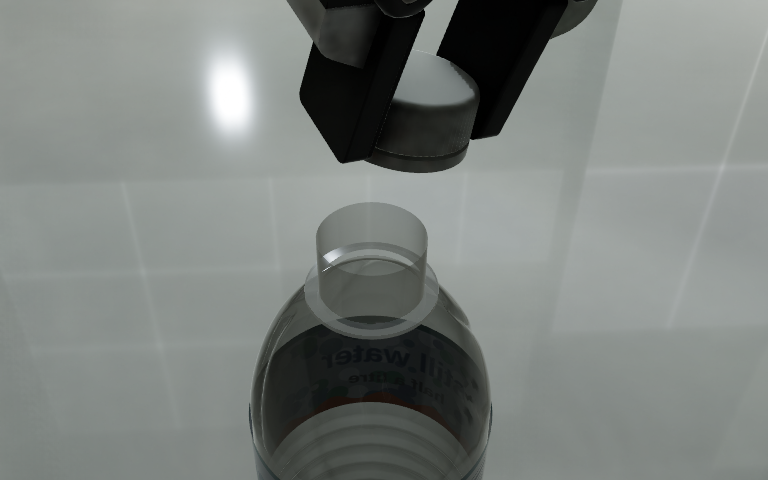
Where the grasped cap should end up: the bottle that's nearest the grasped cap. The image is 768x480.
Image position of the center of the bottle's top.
(371,284)
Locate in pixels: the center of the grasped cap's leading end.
(399,136)
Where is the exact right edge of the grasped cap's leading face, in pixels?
(466,147)
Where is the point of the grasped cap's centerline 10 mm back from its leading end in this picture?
(408,95)
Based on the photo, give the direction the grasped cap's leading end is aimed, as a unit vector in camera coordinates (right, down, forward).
[-0.18, 0.80, 0.57]
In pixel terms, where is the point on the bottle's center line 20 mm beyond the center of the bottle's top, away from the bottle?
(372,219)
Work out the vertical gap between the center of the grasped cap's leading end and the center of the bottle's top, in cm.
3.58 cm
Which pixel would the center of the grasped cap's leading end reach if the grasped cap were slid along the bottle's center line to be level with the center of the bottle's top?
(395,257)
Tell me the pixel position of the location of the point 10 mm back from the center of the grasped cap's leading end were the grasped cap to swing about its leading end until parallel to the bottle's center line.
(400,96)
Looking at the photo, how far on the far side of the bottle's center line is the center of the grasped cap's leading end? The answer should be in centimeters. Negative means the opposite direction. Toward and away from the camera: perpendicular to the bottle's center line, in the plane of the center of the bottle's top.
0.99
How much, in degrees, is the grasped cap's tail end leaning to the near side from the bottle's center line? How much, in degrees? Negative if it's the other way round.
-5.7
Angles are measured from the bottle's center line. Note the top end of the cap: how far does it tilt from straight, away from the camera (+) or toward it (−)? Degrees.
5.7°
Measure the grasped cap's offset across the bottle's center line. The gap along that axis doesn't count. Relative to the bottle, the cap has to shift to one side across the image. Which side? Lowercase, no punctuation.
left
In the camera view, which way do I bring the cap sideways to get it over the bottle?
To the left
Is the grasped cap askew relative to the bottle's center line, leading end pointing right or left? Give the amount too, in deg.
left, 9.6°
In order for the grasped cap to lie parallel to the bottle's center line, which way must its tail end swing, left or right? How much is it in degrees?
left, 9.6°
